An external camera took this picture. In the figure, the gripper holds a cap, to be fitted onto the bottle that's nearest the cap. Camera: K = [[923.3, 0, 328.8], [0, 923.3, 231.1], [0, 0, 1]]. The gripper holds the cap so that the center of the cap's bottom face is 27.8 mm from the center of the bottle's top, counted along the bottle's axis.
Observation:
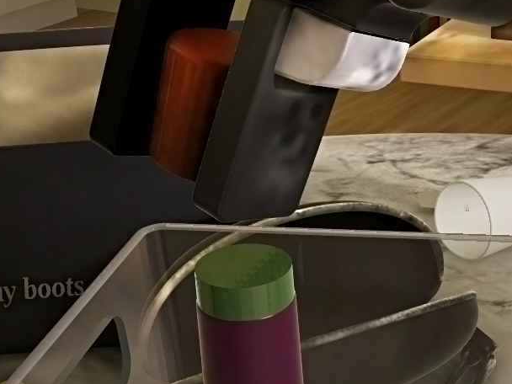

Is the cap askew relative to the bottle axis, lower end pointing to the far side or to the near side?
Far side
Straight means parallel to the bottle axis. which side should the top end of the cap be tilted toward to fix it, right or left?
left
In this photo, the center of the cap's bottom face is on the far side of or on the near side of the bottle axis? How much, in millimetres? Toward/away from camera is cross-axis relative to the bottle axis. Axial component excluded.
Near side, 11 mm
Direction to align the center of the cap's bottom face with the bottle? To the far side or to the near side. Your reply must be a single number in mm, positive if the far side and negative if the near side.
11
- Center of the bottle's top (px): (243, 264)
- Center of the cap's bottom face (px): (213, 160)
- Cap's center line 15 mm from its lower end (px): (227, 84)
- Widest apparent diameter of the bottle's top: 98 px
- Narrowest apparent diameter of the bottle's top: 44 px
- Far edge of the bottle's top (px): (240, 243)
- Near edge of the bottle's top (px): (246, 287)
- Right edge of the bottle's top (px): (292, 259)
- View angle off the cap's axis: 67°
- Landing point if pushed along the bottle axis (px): (226, 291)
